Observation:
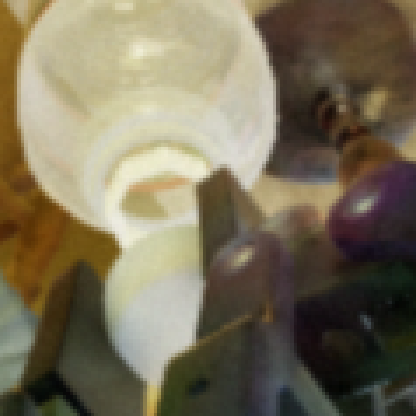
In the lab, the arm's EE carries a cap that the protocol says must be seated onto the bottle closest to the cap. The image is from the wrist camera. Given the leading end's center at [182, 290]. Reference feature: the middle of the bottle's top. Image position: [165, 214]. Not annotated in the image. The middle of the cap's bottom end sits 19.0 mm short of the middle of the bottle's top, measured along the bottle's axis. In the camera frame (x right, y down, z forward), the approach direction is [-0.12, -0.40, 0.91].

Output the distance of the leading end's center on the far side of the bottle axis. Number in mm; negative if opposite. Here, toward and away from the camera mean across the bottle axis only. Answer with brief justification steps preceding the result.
Leading end at [182, 290], bottle at [165, 214]
Gap along the axis ≈ 19.0 mm
Pushed straight on, it lands at [172, 228]
Its miss has a component of 15.1 px further from the camera
Scale that way ≈ 4.22 px/mm
Offset = 15.1 / 4.22 = 3.6 mm
So: 3.6
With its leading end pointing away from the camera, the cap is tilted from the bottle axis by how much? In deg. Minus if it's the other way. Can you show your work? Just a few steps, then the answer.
If it were straight, the cap would be seen about 39° from end-on
It's seen about 39° from end-on
Its tail end leans 39 - 39 = 0°
So: 0
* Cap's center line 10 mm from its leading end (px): [189, 327]
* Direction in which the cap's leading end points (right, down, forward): [-0.13, -0.39, 0.91]
